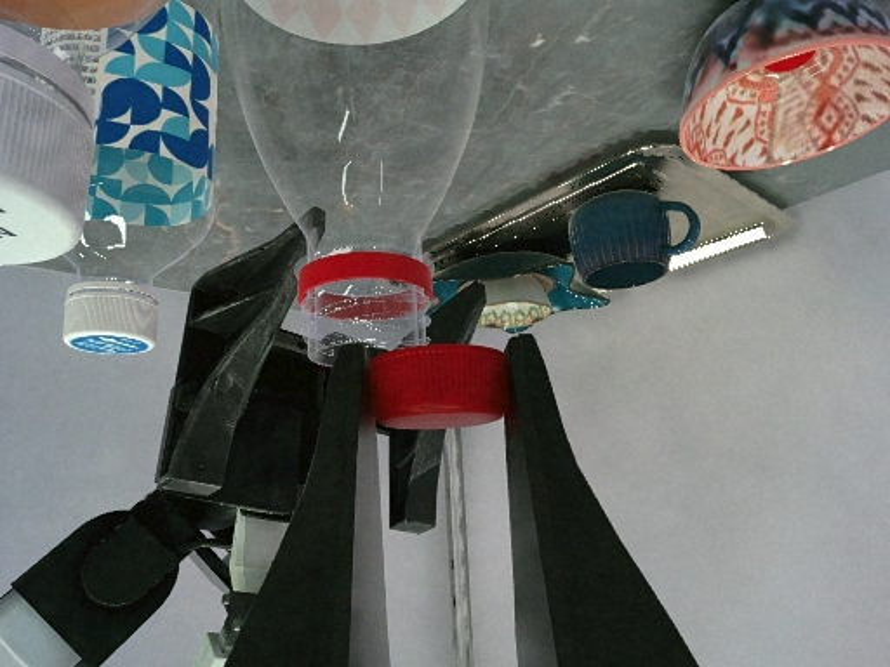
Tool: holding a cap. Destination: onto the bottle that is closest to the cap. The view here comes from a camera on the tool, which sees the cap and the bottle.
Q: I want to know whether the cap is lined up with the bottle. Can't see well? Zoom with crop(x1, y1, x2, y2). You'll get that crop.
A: crop(270, 170, 670, 570)
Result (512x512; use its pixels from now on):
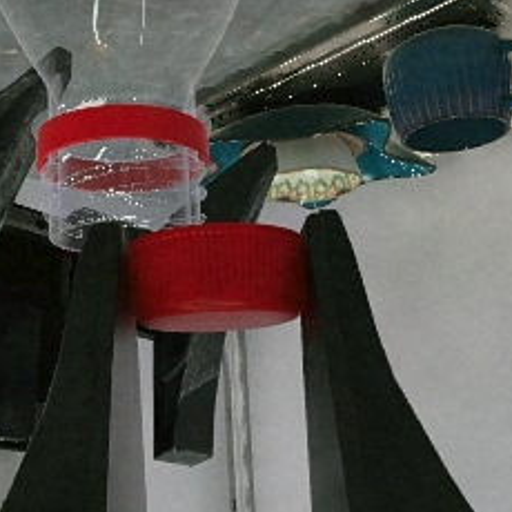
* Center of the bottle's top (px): [125, 237]
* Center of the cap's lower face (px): [216, 244]
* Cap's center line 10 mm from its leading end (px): [219, 305]
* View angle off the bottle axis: 76°
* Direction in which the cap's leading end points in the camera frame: [-0.05, -0.96, 0.27]
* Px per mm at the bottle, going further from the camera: 1.6
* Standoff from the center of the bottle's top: 1 mm
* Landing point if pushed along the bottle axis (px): [215, 238]
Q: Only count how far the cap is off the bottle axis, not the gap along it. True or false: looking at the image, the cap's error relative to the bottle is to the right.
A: True
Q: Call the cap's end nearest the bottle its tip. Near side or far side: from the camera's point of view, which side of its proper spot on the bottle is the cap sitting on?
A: Far side
